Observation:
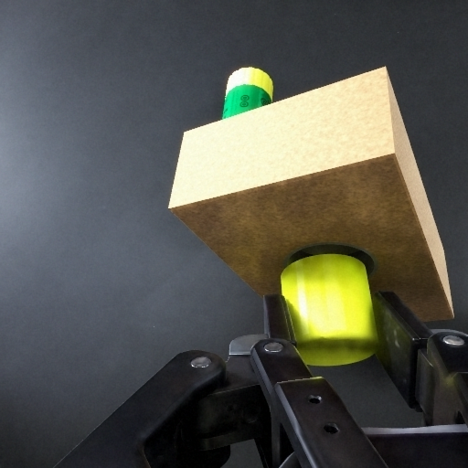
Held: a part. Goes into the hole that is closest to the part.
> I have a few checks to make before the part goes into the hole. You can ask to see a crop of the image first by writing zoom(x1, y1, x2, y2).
zoom(240, 240, 420, 420)
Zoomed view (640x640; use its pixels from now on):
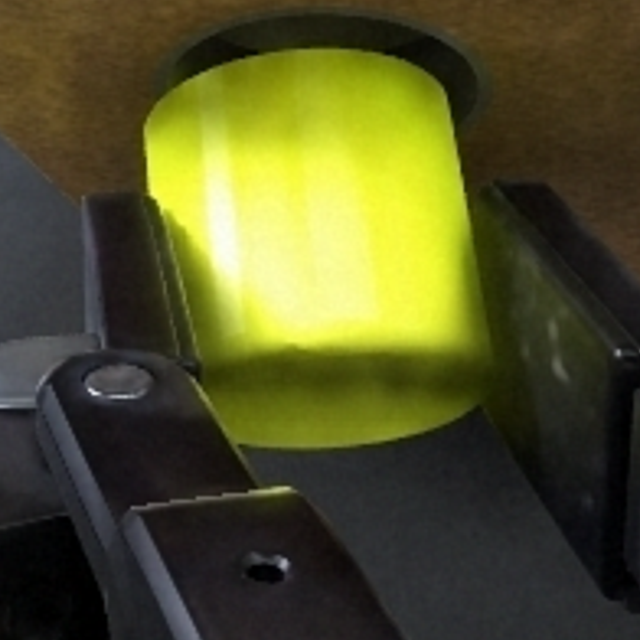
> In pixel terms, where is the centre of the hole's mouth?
[320, 93]
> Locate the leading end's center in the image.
[294, 122]
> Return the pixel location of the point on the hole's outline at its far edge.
[319, 161]
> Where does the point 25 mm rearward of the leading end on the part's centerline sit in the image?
[325, 357]
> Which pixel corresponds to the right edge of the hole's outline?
[478, 94]
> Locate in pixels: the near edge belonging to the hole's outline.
[320, 14]
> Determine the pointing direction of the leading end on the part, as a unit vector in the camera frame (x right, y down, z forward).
[-0.02, -0.84, 0.54]
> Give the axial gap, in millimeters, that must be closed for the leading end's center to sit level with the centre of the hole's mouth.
4.4 mm
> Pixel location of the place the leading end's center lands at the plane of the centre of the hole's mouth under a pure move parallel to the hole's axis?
[294, 84]
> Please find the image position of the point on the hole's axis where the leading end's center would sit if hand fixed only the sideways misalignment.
[320, 130]
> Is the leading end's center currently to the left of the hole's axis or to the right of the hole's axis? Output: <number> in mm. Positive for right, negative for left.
-2.6
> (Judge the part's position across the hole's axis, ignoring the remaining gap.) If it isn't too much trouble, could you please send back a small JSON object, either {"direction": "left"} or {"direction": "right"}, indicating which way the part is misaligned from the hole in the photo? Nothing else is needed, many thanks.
{"direction": "left"}
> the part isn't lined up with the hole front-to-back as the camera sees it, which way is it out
forward, toward the camera
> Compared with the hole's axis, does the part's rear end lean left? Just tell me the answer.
no
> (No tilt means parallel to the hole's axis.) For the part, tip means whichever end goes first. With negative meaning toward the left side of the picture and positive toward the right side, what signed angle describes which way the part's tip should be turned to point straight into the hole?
+7°
